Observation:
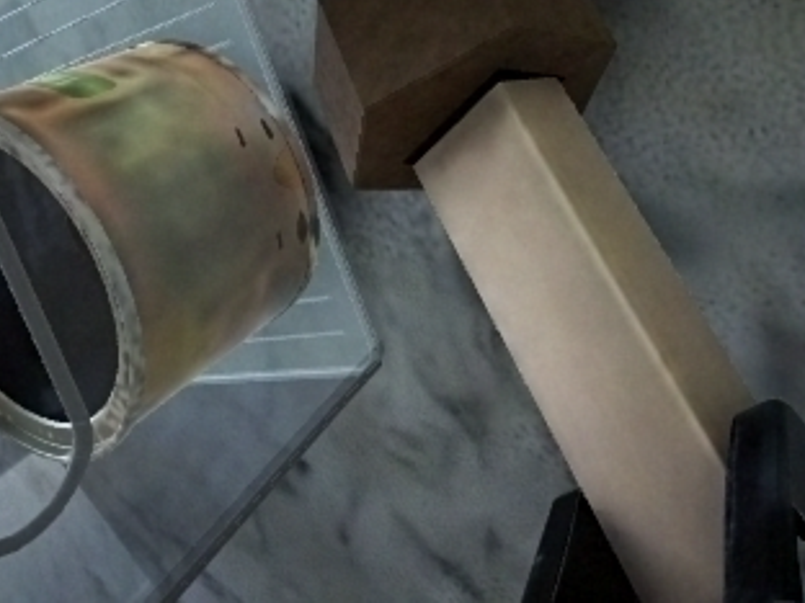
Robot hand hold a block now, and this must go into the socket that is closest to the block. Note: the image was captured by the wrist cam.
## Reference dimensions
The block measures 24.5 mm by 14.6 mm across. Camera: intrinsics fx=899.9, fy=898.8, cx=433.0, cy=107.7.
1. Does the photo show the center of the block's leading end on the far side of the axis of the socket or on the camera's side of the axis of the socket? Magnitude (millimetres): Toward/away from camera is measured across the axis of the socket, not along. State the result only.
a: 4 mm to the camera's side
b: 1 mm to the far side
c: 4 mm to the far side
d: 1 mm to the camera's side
a

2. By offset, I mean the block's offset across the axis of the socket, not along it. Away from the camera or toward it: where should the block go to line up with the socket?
Away from it

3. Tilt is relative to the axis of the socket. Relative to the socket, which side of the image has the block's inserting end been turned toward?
Left

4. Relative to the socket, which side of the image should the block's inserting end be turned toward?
Right

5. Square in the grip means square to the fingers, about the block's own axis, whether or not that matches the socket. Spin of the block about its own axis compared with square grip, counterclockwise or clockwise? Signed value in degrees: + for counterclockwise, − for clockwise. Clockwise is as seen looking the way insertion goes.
12

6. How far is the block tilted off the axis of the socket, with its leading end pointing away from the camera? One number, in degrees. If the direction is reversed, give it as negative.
-7

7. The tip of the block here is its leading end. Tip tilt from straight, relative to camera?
7° toward the camera.

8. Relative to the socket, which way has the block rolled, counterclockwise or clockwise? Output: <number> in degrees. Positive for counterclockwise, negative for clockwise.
3

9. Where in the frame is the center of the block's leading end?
x=482, y=121

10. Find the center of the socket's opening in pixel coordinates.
x=482, y=121

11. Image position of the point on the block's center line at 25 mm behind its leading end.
x=558, y=255

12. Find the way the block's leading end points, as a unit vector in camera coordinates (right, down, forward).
[-0.45, -0.82, 0.36]

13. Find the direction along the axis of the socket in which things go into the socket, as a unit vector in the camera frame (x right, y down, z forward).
[-0.37, -0.81, 0.46]

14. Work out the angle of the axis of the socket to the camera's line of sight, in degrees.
65

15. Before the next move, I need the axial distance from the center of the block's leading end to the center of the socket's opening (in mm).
2

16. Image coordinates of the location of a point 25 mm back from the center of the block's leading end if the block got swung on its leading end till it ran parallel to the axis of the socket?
x=547, y=256

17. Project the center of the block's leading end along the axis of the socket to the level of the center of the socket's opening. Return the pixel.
x=478, y=111
